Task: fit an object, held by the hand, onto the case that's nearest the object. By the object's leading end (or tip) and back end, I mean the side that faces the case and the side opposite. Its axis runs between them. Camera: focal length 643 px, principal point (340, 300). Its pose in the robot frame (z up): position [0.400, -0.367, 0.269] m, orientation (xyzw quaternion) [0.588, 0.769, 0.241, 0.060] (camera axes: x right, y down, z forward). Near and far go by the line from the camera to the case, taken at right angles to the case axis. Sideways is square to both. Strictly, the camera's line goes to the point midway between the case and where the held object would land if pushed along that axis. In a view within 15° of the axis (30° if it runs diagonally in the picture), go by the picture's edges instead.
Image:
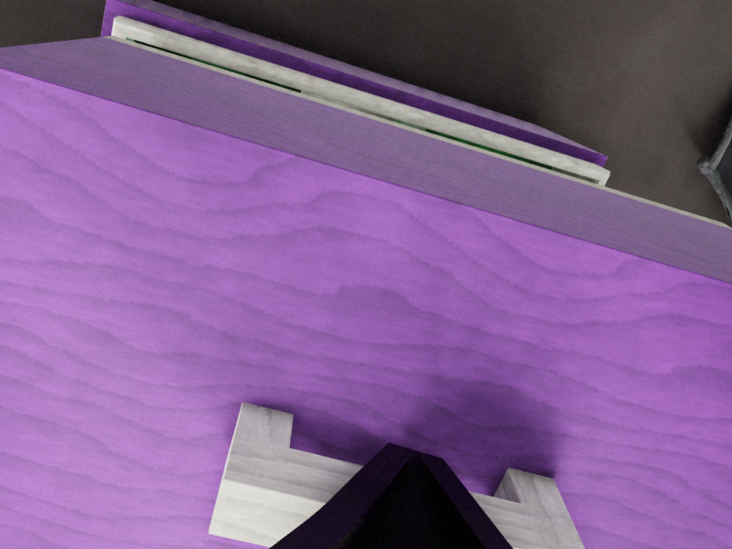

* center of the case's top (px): (346, 250)
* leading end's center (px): (375, 306)
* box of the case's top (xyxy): [63, 18, 613, 405]
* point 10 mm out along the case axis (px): (352, 262)
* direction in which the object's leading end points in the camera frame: [0.00, -0.41, 0.91]
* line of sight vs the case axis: 25°
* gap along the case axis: 30 mm
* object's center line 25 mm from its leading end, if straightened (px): (397, 348)
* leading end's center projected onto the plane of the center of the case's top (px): (354, 268)

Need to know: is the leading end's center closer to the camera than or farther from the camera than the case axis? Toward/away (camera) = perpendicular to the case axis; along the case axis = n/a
farther

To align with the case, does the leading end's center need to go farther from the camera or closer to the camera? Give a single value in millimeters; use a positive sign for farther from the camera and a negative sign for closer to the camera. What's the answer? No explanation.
-7

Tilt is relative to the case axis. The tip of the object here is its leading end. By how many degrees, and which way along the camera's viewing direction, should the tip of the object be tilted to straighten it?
7° toward the camera

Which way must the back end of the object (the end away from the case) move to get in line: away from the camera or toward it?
Away from the camera

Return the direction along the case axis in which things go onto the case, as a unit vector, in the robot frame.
[0.00, 0.00, -1.00]

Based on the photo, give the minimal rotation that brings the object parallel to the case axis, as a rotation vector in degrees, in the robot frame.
[-11, -1, 0]

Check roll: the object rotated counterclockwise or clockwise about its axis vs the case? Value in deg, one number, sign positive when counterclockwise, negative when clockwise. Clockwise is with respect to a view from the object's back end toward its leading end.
1

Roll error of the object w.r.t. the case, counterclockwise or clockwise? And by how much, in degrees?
1° counterclockwise

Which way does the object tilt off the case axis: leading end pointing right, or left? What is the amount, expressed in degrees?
9° right

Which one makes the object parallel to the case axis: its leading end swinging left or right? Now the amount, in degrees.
9° left
